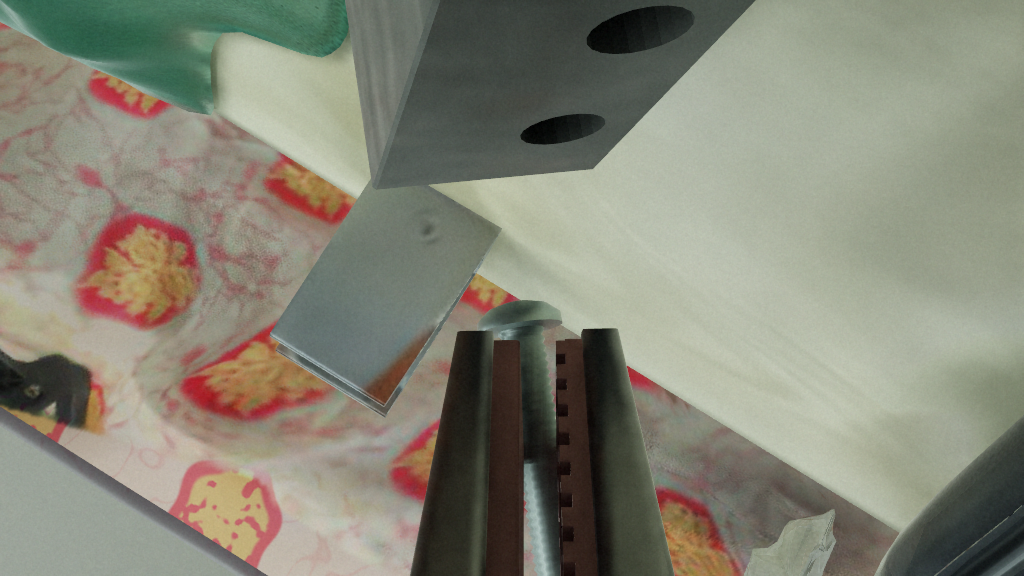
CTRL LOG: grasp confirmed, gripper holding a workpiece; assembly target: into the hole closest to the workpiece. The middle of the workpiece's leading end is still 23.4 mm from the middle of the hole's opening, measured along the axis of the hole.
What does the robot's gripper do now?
Swing the workpiece's back end 2° away from the viewer, pivoting on its leading end. Move the workpiece 10 mm to the right and 4 mm away from the viewer. Then push it straight in.
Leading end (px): [516, 303]
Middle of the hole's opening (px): [562, 129]
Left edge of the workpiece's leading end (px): [478, 309]
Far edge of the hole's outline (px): [563, 142]
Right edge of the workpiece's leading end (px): [554, 297]
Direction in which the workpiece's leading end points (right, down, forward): [-0.15, -0.97, 0.20]
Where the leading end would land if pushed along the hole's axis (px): [488, 134]
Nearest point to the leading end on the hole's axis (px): [592, 294]
